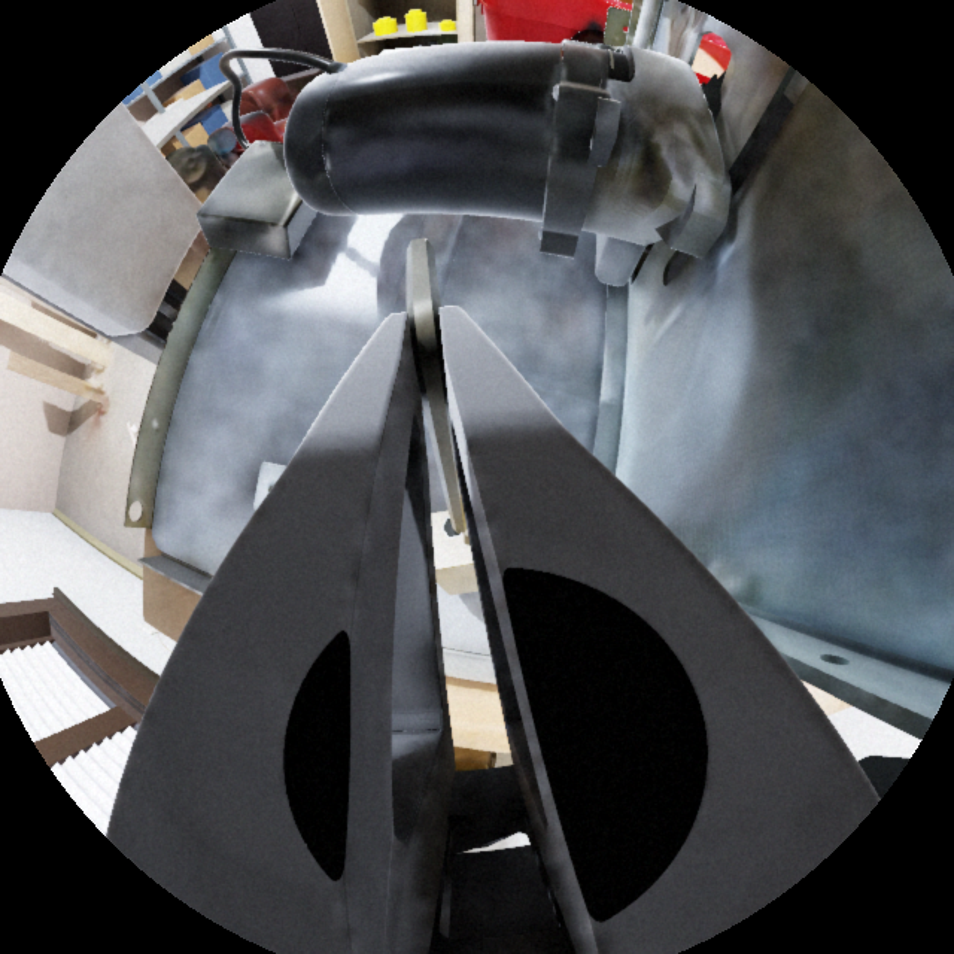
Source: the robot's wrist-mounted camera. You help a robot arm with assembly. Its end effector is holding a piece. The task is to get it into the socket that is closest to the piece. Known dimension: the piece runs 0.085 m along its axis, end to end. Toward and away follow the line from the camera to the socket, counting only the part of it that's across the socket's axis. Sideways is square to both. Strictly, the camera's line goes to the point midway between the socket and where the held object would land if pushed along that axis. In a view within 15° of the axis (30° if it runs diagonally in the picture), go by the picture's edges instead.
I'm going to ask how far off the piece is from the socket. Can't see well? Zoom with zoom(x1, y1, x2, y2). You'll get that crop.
zoom(400, 440, 550, 590)
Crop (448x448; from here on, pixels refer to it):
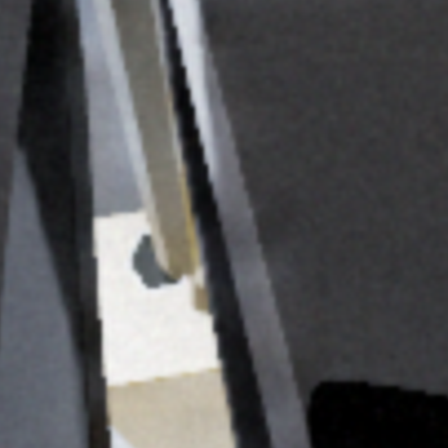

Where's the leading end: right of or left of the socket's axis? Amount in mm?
right, 2.2 mm

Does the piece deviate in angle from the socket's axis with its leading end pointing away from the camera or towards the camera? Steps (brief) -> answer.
Leading end at [180, 258]
30 mm back along its center line: [159, 141]
If it were straight, that would be at [127, 135]
The difference has a component of 17.6 px towards the camera
At about 9.7 px/mm, that's 17.6 / 9.7 = 1.8 mm
Its back end leans asin(1.8 / 30) = 3° that way, so its leading end points away from the camera
Answer: away

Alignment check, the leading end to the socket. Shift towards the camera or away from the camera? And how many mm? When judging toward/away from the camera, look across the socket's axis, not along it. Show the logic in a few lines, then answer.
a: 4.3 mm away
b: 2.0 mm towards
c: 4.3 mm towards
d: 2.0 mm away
Leading end at [180, 258], socket at [160, 258]
Gap along the axis ≈ 7.2 mm
Pushed straight in, it lands at [190, 280]
Its miss has a component of 32.4 px towards the camera
Scale that way ≈ 7.57 px/mm
Offset = 32.4 / 7.57 = 4.3 mm
Answer: a

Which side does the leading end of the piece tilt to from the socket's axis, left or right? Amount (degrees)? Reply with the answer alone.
left, 4 degrees

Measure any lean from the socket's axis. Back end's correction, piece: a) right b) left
b

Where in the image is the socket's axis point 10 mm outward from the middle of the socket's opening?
[144, 226]

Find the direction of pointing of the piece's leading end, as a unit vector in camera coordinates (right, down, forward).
[0.02, 0.47, 0.88]
